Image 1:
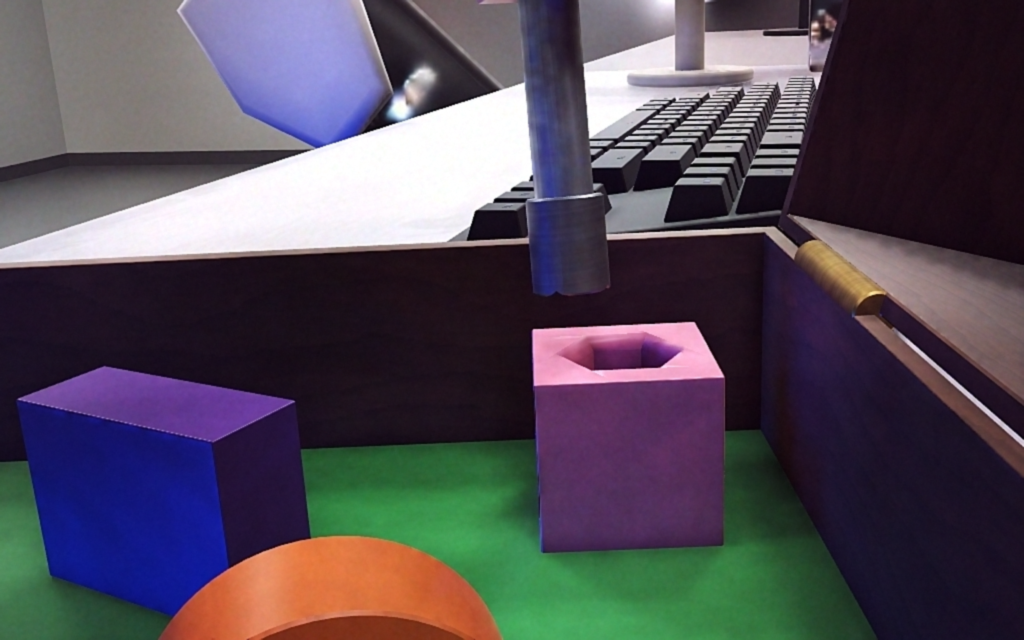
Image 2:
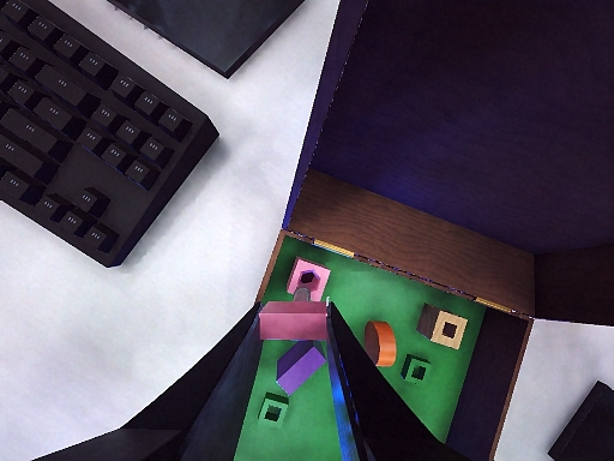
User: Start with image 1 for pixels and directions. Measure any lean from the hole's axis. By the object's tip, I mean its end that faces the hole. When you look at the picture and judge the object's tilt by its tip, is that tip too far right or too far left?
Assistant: The tip is too far right.
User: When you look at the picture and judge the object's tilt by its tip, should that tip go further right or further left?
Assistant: The tip should go further left.
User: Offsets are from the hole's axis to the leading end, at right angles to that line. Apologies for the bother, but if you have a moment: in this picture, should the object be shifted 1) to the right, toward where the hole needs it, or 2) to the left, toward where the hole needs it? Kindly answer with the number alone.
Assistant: 1
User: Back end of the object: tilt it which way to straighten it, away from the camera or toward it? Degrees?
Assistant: Toward the camera, 8°
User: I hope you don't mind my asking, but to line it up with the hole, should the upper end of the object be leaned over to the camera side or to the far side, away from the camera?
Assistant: Camera side
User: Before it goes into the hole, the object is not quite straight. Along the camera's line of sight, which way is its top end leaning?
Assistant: Away from the camera
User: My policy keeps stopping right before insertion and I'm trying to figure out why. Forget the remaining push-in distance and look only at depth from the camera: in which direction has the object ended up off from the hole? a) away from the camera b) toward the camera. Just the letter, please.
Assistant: a
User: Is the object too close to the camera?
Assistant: No.
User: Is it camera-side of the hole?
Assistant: No.
